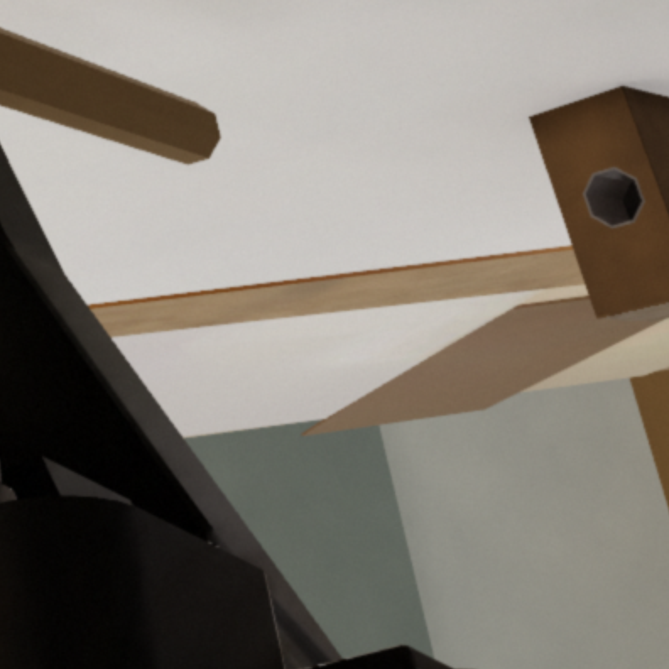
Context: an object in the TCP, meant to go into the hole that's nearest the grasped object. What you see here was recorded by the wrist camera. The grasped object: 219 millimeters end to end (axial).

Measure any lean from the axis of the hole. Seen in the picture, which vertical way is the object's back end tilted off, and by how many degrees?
Up, 5.1°
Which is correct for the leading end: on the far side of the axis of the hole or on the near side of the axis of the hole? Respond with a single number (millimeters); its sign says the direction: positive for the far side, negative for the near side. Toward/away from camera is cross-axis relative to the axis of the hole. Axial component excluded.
3.2
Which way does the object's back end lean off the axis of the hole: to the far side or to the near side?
near side
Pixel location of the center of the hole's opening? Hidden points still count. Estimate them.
(613, 197)
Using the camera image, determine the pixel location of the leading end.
(192, 133)
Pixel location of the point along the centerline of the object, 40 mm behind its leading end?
(49, 83)
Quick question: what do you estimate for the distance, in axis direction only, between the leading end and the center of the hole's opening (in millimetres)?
125.3 mm
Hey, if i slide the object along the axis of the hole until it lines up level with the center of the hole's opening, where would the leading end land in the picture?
(596, 195)
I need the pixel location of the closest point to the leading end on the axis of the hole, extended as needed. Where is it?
(209, 135)
